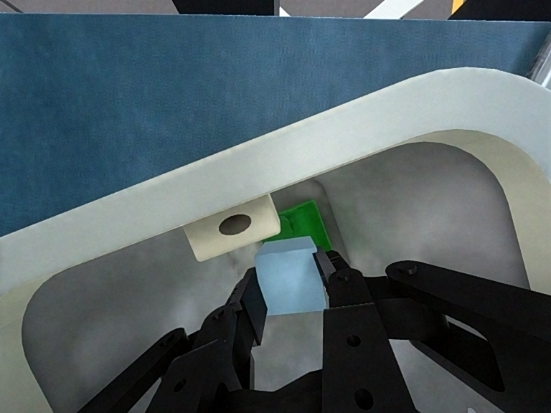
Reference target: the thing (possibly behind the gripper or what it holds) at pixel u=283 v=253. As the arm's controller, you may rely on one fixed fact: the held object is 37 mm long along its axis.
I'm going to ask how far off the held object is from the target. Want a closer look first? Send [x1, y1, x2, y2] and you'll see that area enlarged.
[250, 190, 400, 340]
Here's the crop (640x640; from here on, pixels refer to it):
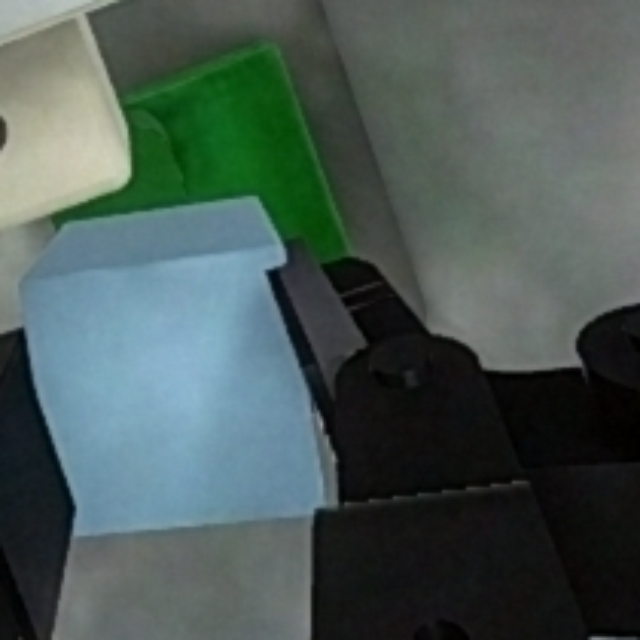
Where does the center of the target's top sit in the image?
(145, 272)
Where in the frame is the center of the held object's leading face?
(174, 304)
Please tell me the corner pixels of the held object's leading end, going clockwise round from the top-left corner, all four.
(63, 221), (257, 194), (289, 389), (93, 411)
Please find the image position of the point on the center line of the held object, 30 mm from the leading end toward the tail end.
(170, 373)
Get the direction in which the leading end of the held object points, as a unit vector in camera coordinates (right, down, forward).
[0.11, -0.01, 0.99]
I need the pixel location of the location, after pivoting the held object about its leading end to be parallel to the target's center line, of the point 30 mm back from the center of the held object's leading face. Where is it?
(190, 390)
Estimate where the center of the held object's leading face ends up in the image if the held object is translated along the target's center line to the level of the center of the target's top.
(168, 270)
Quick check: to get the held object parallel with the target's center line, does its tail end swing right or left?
Right
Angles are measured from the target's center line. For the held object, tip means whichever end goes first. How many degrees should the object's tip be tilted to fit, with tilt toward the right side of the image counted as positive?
-5°
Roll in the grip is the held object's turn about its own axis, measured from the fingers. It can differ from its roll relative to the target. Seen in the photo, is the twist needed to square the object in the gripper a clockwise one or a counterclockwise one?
It's a counterclockwise twist.
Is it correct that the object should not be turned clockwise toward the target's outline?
Yes
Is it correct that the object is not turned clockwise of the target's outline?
No
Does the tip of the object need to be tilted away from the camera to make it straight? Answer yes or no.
no
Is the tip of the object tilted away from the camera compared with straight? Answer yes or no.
yes
